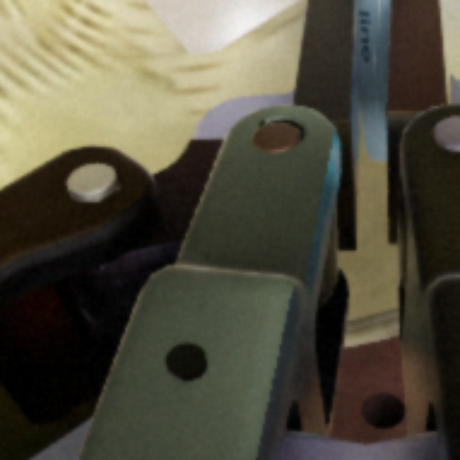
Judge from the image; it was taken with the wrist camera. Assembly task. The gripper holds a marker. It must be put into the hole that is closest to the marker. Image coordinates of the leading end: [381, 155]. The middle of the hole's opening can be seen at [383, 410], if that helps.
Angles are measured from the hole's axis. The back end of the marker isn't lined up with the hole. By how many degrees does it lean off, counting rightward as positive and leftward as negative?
-5°
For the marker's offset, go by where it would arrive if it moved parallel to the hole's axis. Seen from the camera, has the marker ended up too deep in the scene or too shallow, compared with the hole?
Too deep
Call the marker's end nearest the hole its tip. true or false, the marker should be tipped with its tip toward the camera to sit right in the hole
false
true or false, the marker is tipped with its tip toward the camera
true
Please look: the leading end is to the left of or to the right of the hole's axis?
Left
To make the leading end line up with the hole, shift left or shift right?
Right
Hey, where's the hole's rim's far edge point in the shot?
[385, 393]
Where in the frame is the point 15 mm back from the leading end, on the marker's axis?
[378, 77]
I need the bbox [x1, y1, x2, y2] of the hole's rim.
[361, 393, 405, 428]
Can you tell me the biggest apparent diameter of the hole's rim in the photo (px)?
44
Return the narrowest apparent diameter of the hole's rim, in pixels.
35
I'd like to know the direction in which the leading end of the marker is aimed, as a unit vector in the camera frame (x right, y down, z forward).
[0.07, 0.90, 0.44]
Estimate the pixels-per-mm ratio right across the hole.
4.2
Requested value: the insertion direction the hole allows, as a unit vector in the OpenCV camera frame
[0.00, 0.86, 0.50]
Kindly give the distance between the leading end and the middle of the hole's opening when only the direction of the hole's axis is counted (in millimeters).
72.0
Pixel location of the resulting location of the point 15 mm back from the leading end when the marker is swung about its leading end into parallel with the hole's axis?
[386, 80]
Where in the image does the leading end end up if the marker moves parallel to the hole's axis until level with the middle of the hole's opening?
[363, 394]
